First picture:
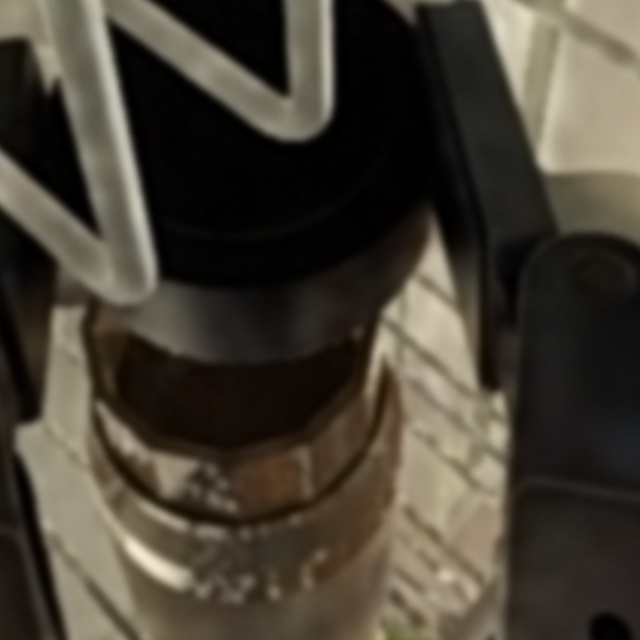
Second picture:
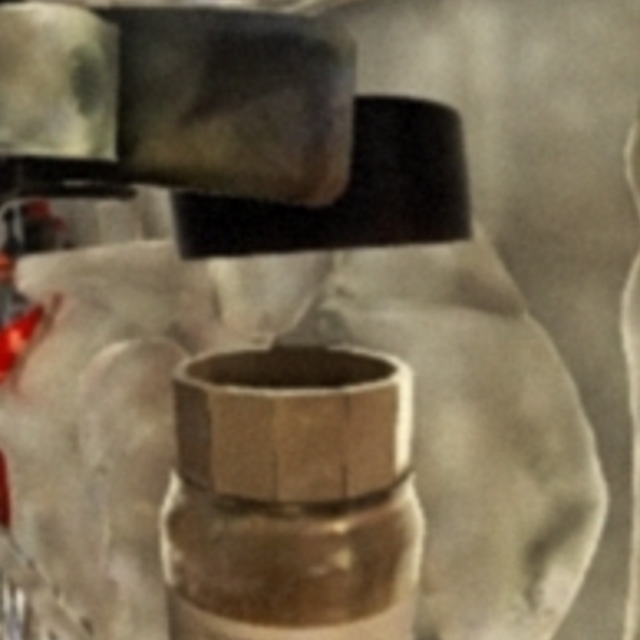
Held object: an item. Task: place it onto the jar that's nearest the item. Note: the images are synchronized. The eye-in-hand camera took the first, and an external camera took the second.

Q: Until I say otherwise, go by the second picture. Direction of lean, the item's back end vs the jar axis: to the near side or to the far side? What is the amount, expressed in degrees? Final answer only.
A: 0 degrees

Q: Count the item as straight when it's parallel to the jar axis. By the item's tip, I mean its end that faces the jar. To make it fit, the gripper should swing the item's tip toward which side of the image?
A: Left

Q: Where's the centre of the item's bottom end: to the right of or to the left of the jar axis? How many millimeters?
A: 6 mm right

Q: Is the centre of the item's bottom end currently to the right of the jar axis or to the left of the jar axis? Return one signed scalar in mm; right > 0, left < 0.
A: +6

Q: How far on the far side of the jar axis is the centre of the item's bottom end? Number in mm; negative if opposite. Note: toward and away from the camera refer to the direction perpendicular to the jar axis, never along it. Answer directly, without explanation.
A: -5

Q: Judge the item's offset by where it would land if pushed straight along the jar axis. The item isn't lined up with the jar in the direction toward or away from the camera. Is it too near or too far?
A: Too near
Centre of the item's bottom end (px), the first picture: (249, 191)
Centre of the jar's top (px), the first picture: (227, 319)
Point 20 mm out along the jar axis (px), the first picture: (213, 232)
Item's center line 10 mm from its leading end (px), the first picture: (243, 146)
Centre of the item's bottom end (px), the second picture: (324, 245)
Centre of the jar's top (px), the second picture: (291, 364)
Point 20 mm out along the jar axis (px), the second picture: (287, 240)
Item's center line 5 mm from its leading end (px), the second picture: (321, 212)
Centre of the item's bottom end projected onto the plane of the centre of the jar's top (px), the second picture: (327, 371)
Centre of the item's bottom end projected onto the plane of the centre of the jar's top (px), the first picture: (260, 277)

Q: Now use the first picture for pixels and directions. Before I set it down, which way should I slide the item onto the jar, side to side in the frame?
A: Left

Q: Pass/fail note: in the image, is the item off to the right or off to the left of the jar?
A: Off to the right
